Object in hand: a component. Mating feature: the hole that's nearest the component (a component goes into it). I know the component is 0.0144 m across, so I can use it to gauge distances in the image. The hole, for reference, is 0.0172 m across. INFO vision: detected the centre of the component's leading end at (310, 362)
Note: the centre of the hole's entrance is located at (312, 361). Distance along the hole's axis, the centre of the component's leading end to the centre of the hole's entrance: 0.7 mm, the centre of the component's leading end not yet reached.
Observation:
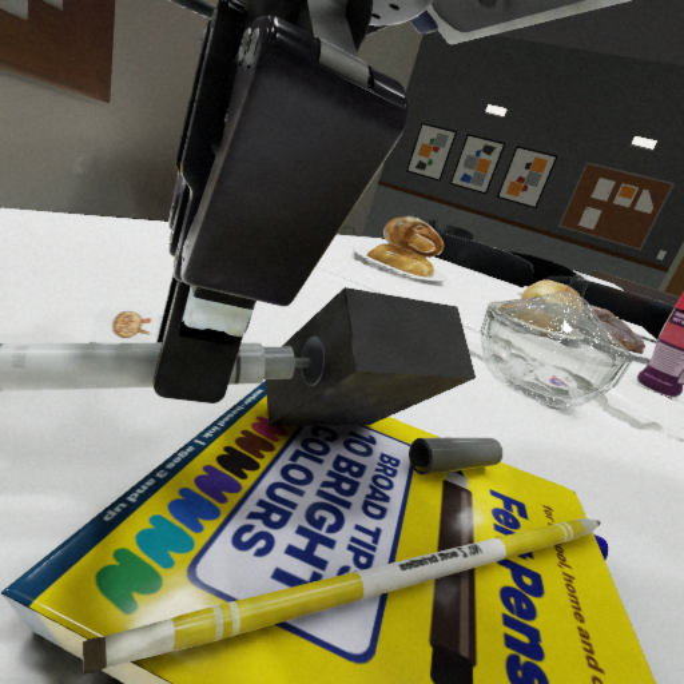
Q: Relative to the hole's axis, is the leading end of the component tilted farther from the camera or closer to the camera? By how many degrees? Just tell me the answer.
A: closer, 8.6°
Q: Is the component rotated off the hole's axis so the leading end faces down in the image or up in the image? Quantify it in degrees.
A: up, 4.6°
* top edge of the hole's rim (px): (313, 337)
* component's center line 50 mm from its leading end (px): (165, 364)
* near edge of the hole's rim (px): (323, 361)
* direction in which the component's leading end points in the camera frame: [0.92, 0.00, 0.39]
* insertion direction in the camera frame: [0.85, 0.08, 0.52]
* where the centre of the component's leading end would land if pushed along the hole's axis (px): (312, 362)
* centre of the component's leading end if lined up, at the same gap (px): (310, 360)
